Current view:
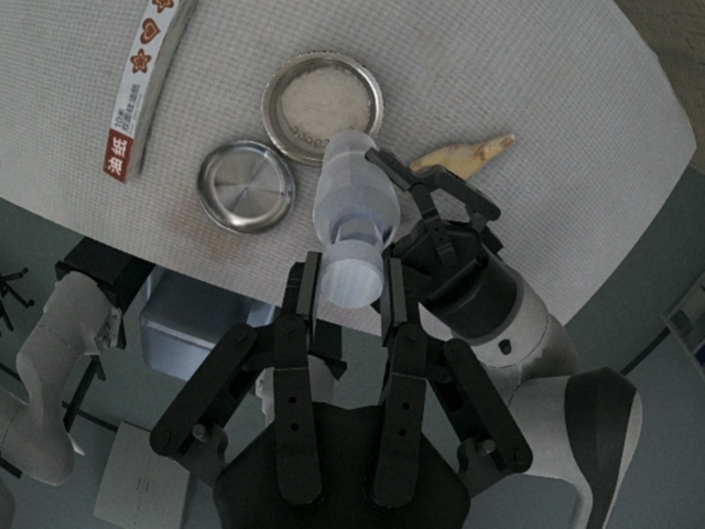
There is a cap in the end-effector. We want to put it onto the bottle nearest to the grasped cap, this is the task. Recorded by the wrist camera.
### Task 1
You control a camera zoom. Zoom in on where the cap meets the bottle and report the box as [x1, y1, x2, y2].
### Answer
[290, 210, 410, 330]
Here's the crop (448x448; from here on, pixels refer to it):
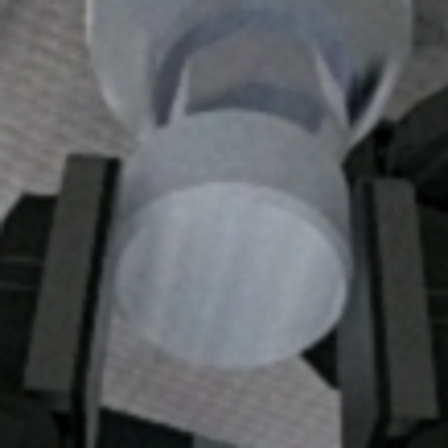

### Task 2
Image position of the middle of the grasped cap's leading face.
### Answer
(233, 204)

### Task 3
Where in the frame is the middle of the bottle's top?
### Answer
(260, 151)

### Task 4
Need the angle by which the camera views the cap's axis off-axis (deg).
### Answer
39

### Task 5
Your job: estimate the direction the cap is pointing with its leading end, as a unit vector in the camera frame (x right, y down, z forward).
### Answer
[0.03, -0.63, 0.77]

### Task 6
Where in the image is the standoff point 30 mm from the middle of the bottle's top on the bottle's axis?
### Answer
(273, 291)

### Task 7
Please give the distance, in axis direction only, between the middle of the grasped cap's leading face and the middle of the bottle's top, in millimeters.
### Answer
10

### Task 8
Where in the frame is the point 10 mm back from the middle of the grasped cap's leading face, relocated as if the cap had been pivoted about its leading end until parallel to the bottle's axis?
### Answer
(236, 250)

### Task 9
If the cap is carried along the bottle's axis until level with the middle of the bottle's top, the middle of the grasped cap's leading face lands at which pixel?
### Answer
(231, 163)

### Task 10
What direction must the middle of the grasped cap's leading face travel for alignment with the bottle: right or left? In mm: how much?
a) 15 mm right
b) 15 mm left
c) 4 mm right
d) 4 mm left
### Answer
c

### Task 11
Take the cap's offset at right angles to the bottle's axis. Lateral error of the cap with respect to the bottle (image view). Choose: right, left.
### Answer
Left

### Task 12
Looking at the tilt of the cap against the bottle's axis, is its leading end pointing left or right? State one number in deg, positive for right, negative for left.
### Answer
4

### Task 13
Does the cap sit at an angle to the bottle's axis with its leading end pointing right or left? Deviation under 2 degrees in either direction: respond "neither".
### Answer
right

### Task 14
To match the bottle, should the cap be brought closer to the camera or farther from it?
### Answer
Closer

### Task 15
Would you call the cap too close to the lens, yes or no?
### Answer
No
